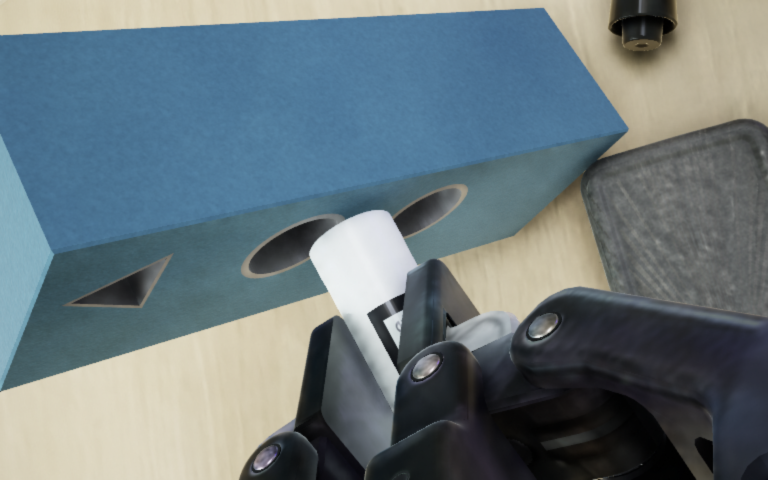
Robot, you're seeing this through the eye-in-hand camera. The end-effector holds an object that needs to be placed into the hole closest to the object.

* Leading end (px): [349, 234]
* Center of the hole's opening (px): [294, 246]
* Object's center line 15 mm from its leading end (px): [383, 298]
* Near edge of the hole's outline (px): [284, 232]
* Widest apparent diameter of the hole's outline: 100 px
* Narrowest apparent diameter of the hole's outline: 33 px
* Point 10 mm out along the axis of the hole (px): [317, 289]
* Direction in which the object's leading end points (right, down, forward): [-0.46, -0.84, 0.30]
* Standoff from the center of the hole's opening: 2.3 mm
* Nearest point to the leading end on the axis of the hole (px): [299, 256]
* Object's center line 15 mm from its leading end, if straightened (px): [384, 297]
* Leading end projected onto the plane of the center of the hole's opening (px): [343, 224]

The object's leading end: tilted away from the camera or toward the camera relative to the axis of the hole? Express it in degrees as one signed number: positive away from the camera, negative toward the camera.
0

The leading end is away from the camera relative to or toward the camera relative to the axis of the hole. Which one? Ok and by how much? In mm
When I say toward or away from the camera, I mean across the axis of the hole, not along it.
Away, 2.6 mm

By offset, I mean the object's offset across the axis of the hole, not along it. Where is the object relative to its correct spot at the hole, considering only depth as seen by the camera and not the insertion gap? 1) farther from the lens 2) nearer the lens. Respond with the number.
1
